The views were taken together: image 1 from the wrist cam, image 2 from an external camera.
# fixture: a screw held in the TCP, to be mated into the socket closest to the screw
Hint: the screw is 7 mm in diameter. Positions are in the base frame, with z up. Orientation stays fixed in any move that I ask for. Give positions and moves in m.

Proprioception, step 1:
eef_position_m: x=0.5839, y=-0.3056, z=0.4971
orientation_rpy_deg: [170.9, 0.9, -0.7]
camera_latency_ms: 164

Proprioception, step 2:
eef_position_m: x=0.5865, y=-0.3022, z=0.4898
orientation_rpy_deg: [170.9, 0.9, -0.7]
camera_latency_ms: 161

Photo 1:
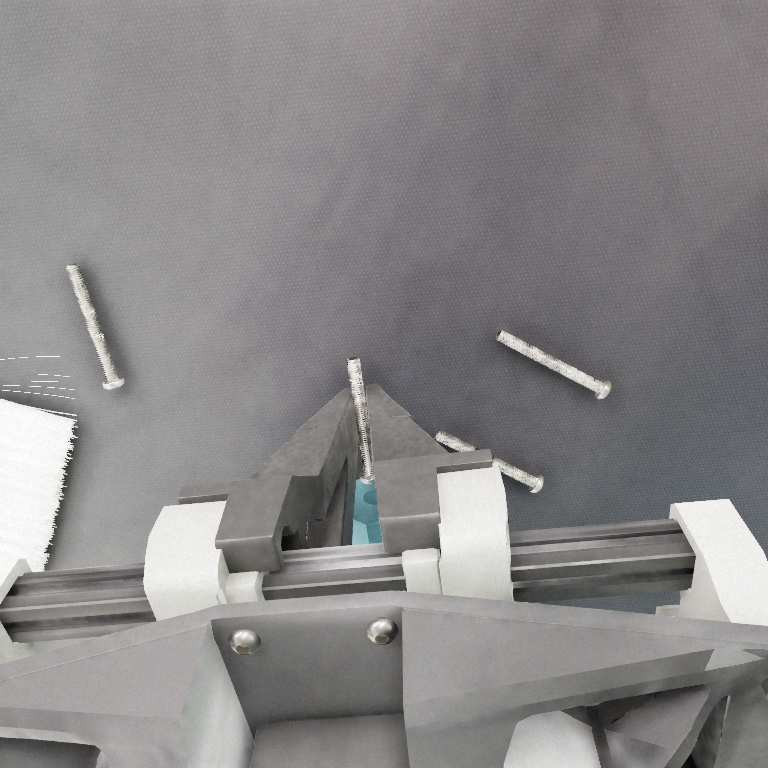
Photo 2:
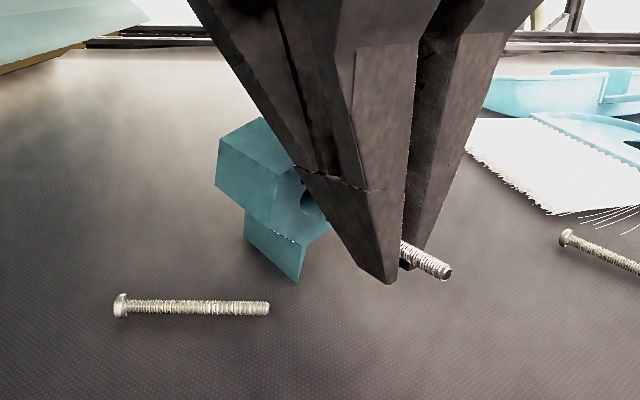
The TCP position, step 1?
x=0.5839, y=-0.3056, z=0.4971

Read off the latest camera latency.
161 ms
